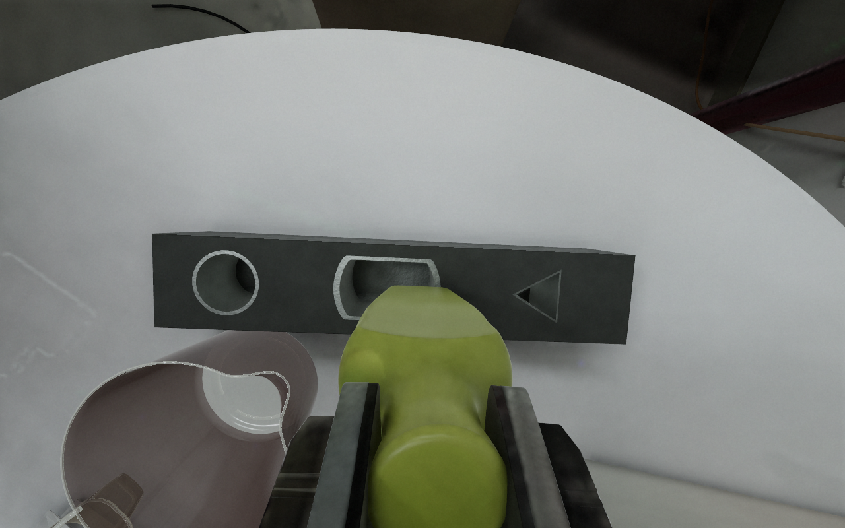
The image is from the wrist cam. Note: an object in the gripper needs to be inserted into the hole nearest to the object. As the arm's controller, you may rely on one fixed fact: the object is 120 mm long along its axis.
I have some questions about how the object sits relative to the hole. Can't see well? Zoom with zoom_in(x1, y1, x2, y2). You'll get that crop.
zoom_in(210, 158, 580, 528)
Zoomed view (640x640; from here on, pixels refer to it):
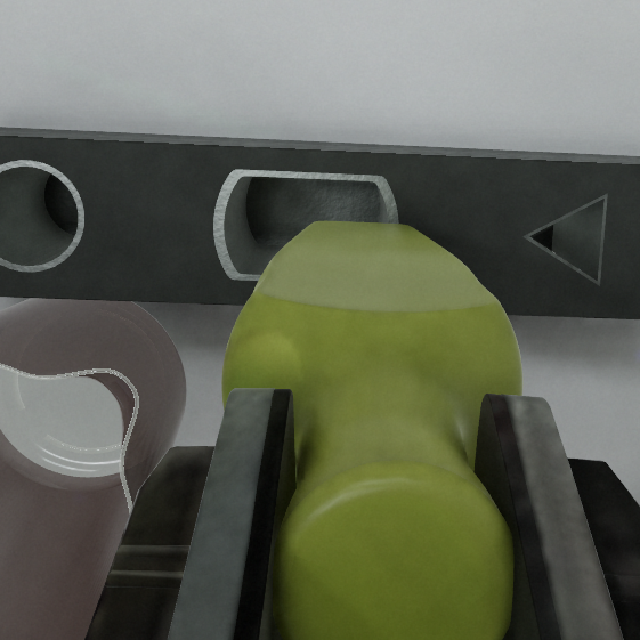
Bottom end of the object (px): [360, 264]
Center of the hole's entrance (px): [306, 227]
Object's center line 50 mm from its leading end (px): [367, 325]
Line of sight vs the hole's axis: 10 degrees
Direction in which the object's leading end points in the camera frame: [-0.04, -0.11, 0.99]
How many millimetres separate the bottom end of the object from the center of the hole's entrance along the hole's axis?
Unclear when looking along the axis: probably 0 to 18 mm. A side view would settle it.
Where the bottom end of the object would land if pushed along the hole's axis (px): [359, 262]
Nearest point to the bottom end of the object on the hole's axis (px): [306, 229]
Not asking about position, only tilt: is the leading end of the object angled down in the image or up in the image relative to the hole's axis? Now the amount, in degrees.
0 degrees
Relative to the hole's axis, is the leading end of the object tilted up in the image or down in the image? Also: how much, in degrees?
0 degrees
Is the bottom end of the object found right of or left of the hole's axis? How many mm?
Right, 14 mm
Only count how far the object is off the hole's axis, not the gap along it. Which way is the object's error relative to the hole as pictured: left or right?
Right
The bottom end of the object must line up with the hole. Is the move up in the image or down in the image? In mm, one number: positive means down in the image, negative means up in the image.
-9
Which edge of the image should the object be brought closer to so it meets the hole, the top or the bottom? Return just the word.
top
